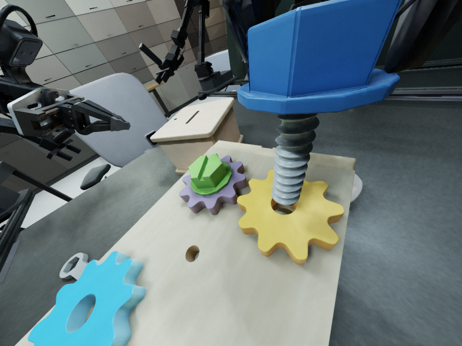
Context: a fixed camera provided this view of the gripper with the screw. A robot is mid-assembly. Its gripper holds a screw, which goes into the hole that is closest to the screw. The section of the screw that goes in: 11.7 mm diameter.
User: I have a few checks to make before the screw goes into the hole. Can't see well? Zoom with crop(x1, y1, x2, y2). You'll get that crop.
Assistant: crop(190, 70, 370, 250)
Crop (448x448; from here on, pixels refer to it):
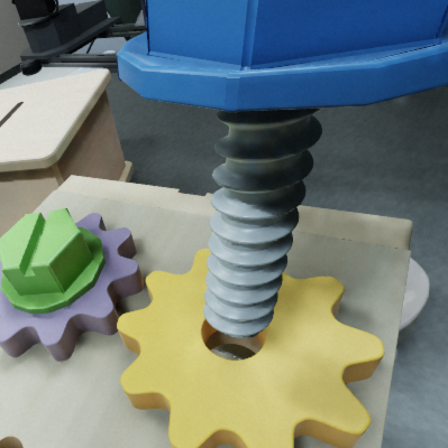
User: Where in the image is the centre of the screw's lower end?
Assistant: [234, 317]
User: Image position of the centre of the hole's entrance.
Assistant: [232, 332]
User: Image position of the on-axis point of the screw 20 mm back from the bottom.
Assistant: [247, 231]
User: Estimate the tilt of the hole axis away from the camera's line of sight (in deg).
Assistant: 31
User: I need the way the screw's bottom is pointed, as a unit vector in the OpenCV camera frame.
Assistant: [0.14, 0.76, 0.64]
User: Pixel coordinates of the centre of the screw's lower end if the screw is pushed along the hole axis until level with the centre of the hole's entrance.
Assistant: [235, 351]
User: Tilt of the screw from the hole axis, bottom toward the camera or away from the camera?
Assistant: toward
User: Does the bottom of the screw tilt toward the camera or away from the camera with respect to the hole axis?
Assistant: toward
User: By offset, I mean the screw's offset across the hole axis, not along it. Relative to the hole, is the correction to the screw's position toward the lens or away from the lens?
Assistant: Away from the lens
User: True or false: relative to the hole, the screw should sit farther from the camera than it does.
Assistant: True
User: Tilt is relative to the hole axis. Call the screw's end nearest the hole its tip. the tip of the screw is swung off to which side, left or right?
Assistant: left
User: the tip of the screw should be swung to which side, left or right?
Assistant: right
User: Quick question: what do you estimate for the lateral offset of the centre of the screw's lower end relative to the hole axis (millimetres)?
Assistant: 4.7
